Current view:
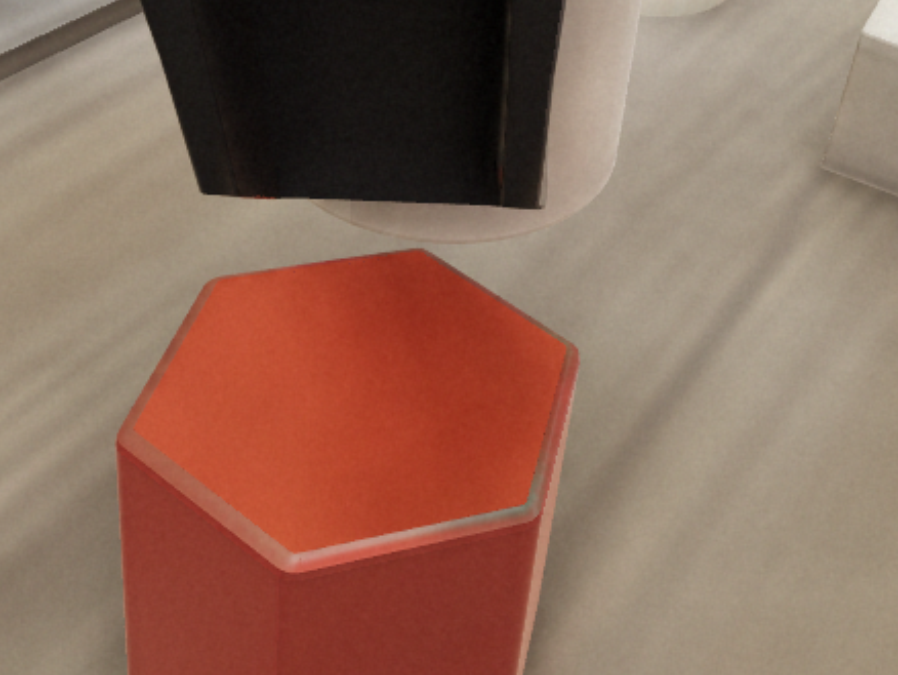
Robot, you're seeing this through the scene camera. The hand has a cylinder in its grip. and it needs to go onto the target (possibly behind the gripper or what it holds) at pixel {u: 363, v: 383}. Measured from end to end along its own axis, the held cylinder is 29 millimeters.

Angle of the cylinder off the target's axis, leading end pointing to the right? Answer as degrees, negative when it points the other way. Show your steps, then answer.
Leading end at [447, 141]
10 mm back along its center line: [456, 41]
If it were straight, that would be at [457, 42]
The difference has a component of 1.6 px to the left
At about 12.52 px/mm, that's 1.6 / 12.52 = 0.1 mm
Its back end leans asin(0.1 / 10) = 1° that way, so its leading end points to the right
Final answer: 1
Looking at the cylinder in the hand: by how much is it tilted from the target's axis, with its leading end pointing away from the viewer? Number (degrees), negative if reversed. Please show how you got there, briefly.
If it were straight, the cylinder would be seen about 54° from end-on
It's seen about 55° from end-on
Its back end leans 55 - 54 = 1° away from the viewer, so its leading end points toward the viewer
Final answer: -1
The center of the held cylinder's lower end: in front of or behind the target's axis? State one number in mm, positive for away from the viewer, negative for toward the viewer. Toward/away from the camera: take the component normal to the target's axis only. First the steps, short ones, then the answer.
Leading end at [447, 141], target at [363, 383]
Gap along the axis ≈ 26.8 mm
Pushed straight on, it lands at [422, 369]
Its miss has a component of 15.4 px away from the viewer
Scale that way ≈ 7.68 px/mm
Offset = 15.4 / 7.68 = 2.0 mm
Final answer: 2.0
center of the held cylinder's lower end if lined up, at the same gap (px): [382, 150]
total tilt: 1°
